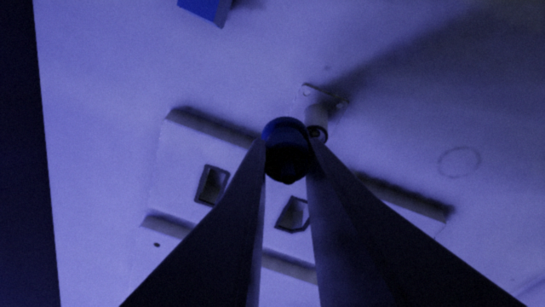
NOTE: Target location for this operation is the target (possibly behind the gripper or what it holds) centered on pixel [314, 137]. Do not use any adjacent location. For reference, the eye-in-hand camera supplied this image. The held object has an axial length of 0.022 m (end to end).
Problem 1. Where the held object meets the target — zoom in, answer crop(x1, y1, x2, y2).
crop(210, 90, 340, 220)
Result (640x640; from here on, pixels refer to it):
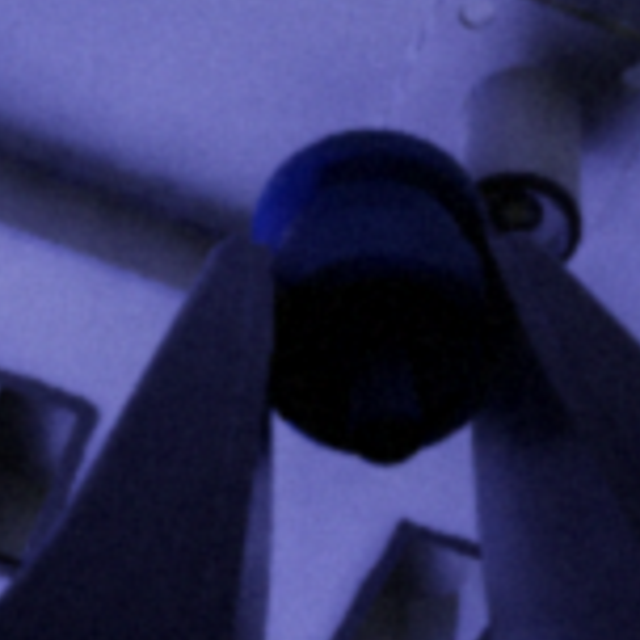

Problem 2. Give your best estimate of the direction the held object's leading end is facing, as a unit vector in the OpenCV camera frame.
[-0.03, -0.54, 0.84]

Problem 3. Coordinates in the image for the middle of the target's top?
(515,232)

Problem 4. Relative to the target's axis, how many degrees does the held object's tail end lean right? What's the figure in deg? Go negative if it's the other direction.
9

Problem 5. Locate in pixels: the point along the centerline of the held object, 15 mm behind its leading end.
(384,367)

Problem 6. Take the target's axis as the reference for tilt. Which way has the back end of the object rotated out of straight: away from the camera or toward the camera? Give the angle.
Toward the camera, 3°

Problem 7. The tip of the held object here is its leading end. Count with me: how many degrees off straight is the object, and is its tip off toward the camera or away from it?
3 degrees, away from the camera.

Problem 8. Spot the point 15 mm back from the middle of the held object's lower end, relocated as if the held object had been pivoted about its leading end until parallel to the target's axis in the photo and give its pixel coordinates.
(341,377)

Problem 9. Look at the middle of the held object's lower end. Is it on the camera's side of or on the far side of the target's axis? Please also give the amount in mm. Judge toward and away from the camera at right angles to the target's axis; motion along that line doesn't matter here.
1.1 mm to the camera's side

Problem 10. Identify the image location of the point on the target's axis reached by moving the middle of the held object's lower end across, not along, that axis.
(514,262)

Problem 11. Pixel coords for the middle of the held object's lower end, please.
(368,230)

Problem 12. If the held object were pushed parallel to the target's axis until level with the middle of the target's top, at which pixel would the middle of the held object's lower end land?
(374,201)

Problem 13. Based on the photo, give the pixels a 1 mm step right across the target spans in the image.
15.7
